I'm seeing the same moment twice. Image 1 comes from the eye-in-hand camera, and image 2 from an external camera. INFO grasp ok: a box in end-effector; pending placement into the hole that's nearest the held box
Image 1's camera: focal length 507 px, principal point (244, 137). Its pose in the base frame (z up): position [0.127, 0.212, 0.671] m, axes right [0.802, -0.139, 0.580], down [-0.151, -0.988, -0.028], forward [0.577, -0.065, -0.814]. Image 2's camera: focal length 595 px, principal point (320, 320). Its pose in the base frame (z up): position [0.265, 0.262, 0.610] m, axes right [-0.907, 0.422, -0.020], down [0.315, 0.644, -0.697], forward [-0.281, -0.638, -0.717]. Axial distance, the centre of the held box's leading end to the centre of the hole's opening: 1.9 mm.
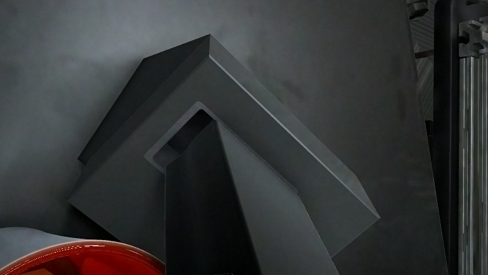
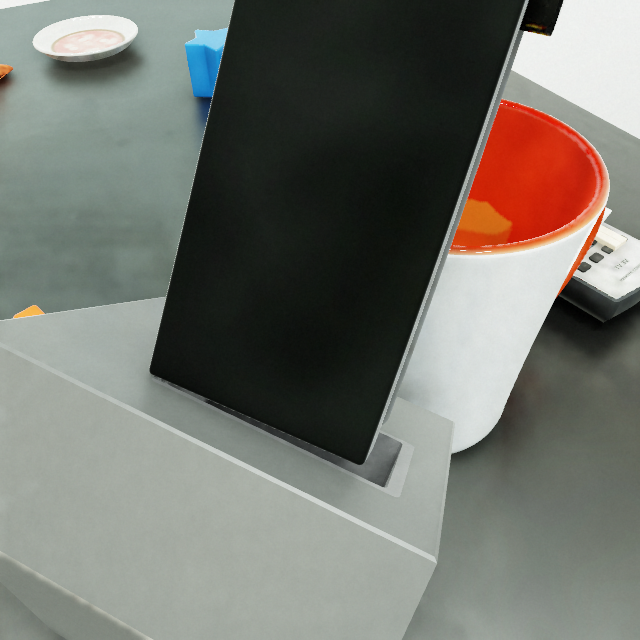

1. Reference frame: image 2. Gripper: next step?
Tilt the box's tail end 3.7° to the right and 3.7° further from the camera, pivoting on its leading end. Move the box 5 mm to the right. Then guide it straight in.
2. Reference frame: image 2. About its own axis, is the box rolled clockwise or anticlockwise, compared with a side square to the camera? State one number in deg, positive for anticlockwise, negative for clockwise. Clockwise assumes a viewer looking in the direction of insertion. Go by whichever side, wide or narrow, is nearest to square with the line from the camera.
-15.6
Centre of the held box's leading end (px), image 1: (234, 182)
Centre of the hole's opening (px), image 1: (222, 174)
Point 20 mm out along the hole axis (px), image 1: (223, 197)
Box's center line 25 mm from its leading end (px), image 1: (242, 211)
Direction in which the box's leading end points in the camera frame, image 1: [-0.14, -0.35, 0.93]
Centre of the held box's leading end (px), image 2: (273, 400)
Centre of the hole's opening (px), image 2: (292, 415)
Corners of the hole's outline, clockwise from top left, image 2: (164, 382), (221, 359), (403, 443), (386, 489)
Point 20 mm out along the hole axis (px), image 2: (322, 337)
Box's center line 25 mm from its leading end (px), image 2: (303, 300)
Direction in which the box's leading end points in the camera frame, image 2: [-0.29, 0.92, 0.26]
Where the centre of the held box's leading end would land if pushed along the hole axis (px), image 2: (270, 407)
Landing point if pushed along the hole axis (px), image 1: (233, 180)
